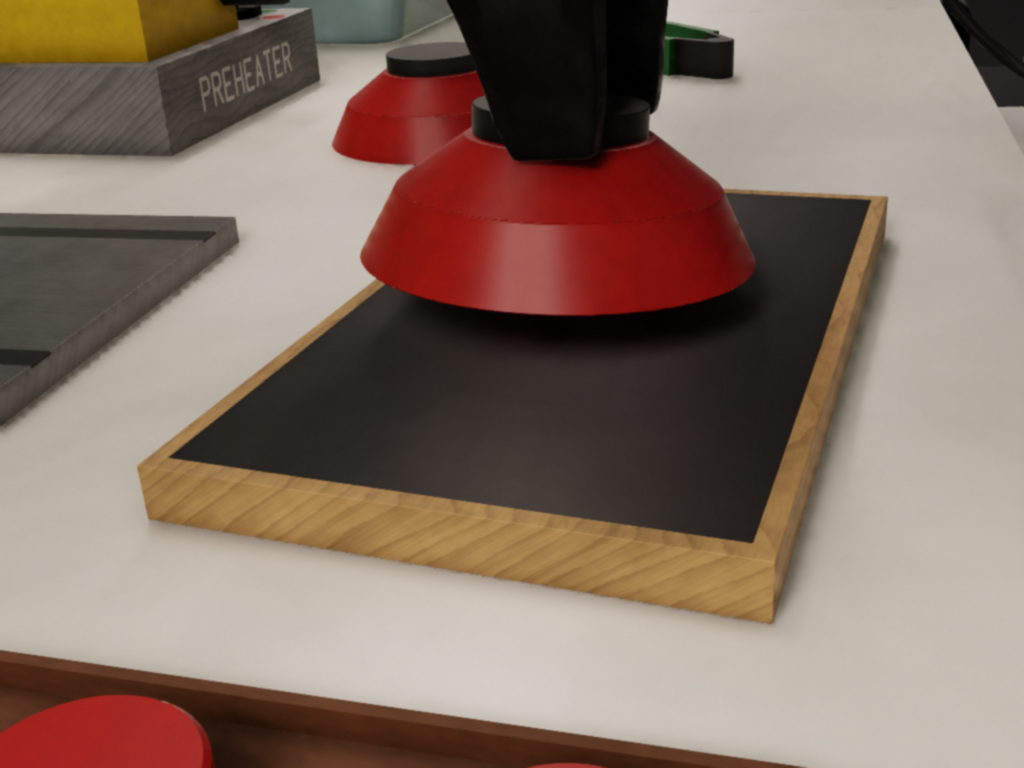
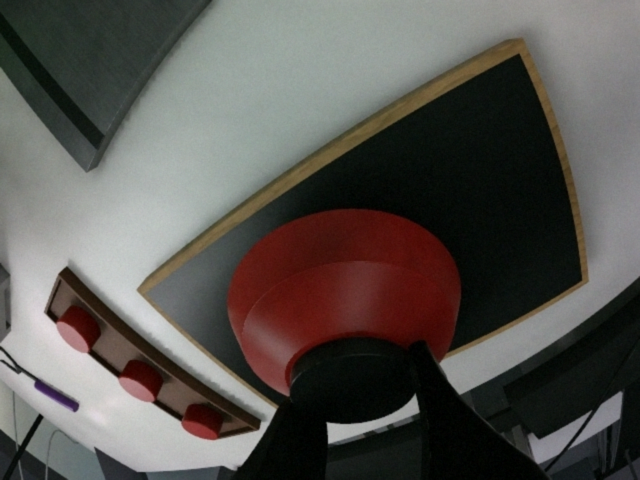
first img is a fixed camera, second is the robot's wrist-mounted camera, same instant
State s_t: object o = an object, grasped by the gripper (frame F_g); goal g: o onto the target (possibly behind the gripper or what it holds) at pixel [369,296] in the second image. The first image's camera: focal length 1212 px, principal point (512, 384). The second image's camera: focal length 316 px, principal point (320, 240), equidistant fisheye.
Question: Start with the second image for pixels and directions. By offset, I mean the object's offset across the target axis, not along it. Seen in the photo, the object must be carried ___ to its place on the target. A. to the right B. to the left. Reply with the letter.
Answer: A
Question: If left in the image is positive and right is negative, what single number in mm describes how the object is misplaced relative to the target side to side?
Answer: +11.0 mm
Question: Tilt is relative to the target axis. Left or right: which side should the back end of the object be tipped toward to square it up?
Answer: Left
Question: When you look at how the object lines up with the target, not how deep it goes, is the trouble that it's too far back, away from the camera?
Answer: No
